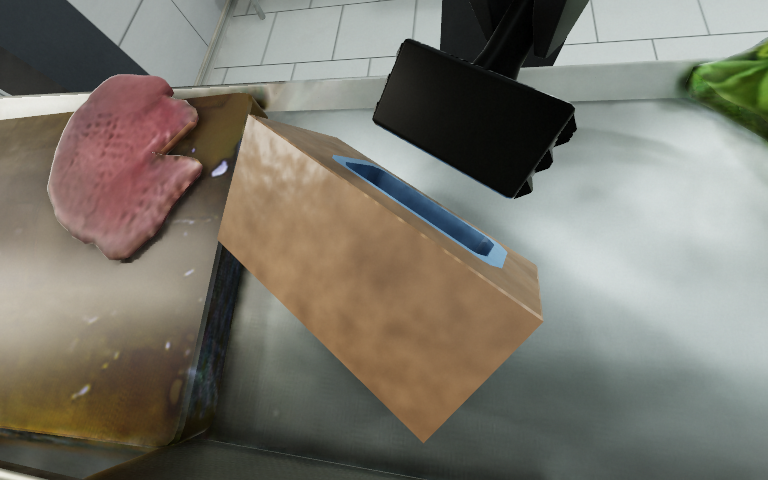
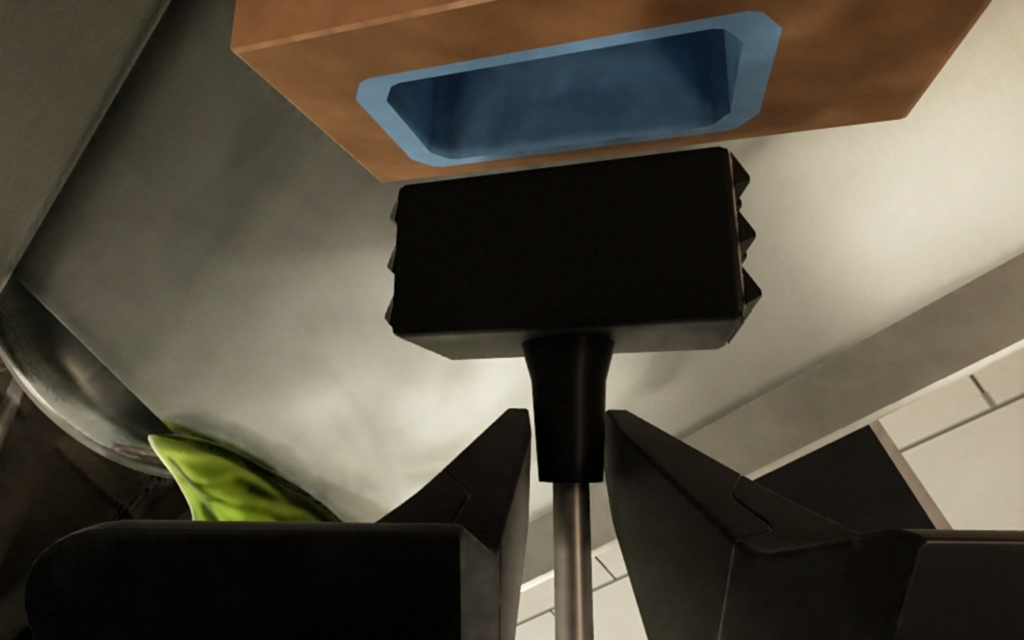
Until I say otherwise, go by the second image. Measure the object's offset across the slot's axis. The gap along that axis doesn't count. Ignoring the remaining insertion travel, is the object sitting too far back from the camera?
Yes.
